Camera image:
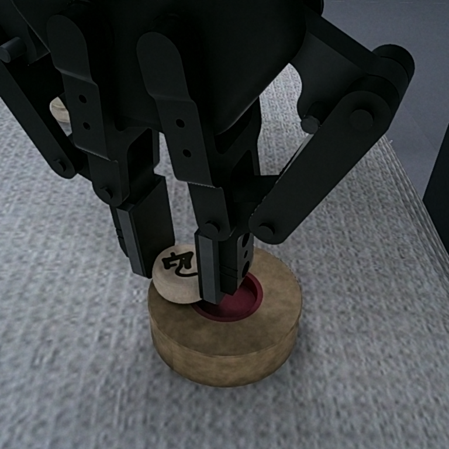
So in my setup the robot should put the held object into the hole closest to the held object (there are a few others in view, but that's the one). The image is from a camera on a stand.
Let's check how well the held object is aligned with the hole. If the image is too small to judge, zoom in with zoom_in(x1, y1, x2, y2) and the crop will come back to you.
zoom_in(70, 150, 330, 410)
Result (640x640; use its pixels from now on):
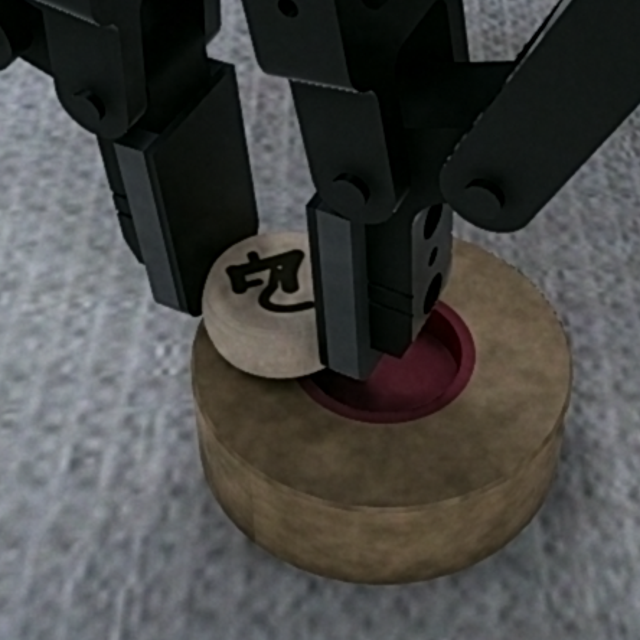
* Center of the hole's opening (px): (382, 349)
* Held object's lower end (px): (284, 327)
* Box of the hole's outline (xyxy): [302, 293, 461, 412]
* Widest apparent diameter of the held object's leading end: 147 px
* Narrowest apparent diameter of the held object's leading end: 105 px
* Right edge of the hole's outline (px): (461, 349)
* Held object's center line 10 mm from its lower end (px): (281, 282)
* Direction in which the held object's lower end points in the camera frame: [-0.02, 0.77, 0.63]
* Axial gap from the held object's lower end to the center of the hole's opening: 4.5 mm
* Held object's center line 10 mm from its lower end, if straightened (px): (282, 283)
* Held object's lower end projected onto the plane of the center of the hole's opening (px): (284, 346)
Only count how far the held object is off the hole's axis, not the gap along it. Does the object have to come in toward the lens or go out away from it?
in
